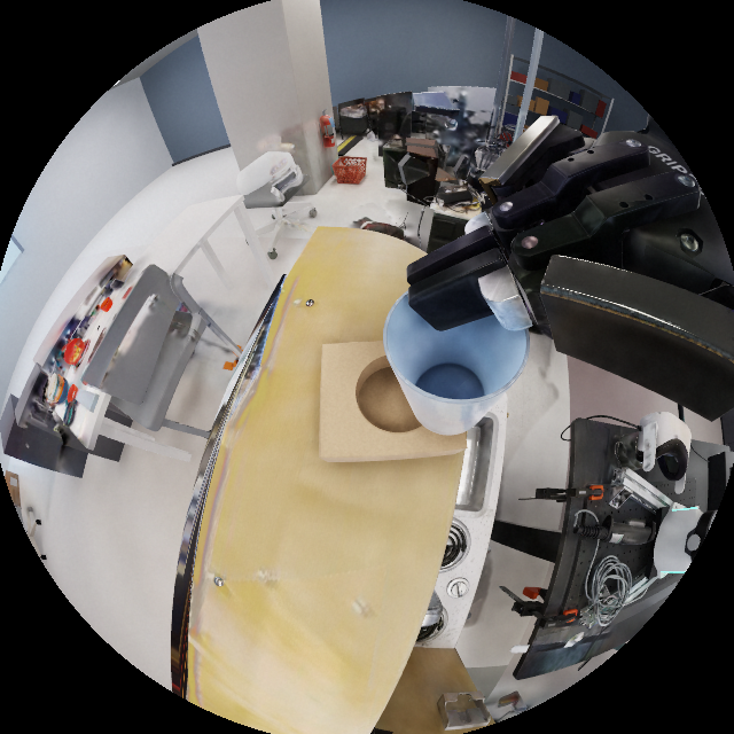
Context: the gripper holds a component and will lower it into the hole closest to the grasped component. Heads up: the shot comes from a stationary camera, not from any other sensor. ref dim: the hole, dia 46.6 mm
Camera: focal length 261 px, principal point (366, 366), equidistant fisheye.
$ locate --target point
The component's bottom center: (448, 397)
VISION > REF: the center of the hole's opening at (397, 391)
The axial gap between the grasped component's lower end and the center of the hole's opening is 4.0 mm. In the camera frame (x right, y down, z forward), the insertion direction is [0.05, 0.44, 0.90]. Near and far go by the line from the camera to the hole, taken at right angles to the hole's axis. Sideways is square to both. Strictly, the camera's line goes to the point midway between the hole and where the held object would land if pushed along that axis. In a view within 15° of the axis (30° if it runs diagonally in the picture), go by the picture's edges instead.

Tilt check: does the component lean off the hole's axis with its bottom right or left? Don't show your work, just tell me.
Right
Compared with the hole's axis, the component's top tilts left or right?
Left
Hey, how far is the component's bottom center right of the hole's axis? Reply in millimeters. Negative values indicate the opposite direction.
27.2
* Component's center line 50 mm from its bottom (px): (454, 352)
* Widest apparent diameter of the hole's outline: 83 px
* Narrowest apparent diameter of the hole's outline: 78 px
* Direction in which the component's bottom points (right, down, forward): [0.24, 0.43, 0.87]
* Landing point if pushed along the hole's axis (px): (447, 400)
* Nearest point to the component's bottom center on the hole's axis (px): (398, 388)
